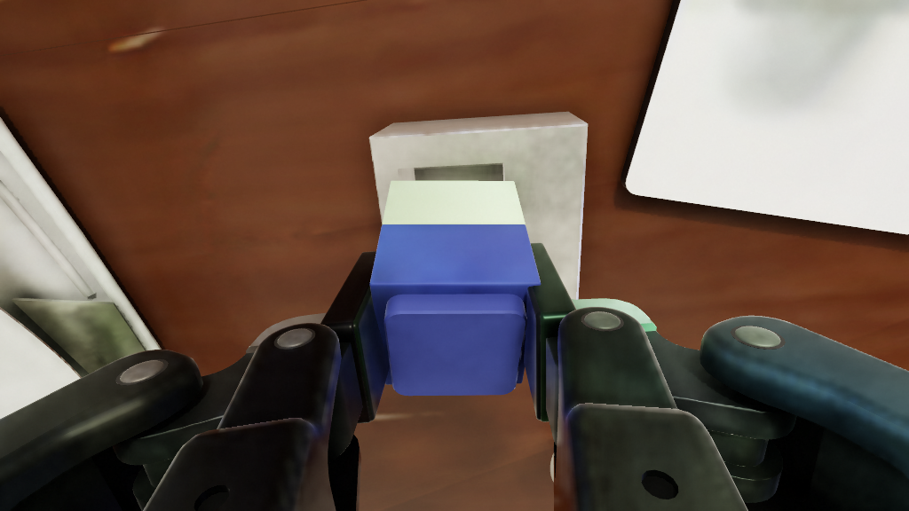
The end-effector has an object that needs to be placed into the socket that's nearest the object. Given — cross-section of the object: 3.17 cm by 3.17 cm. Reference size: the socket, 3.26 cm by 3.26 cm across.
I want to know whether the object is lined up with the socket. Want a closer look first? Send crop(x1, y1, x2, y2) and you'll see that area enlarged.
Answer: crop(220, 60, 580, 420)
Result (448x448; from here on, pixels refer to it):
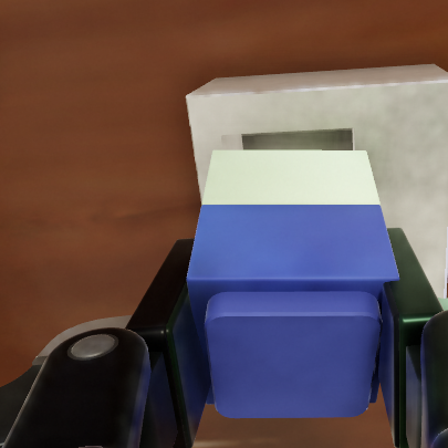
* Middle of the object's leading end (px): [289, 212]
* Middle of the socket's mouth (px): [291, 195]
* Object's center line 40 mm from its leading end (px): [292, 353]
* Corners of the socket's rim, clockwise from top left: [220, 135], [354, 127], [357, 251], [236, 254]
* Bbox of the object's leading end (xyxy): [212, 149, 366, 265]
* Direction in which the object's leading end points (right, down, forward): [-0.02, -0.63, 0.78]
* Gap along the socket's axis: 16.9 mm
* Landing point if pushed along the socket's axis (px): [294, 188]
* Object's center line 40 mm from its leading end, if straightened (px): [266, 304]
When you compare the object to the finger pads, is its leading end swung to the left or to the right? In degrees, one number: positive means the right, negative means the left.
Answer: -0.8
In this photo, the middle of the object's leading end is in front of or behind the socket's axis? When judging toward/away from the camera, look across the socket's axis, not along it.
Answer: In front
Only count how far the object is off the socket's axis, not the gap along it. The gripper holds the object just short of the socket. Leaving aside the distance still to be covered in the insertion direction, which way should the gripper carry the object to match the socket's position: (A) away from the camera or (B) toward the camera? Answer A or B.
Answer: A
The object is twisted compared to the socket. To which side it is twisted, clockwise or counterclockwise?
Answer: Clockwise
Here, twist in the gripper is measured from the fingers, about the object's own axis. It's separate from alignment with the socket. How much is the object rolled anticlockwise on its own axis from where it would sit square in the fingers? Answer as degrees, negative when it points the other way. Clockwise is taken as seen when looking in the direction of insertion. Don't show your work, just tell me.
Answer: -4.2
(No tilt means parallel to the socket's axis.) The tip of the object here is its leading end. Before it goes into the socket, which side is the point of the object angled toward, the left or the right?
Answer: It's angled toward the left.
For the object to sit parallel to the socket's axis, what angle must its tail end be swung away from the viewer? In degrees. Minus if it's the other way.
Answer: -12.9
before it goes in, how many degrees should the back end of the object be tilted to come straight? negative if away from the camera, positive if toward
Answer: +12.9°
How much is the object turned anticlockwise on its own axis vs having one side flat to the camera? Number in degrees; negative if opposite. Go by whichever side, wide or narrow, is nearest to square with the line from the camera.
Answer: -1.5
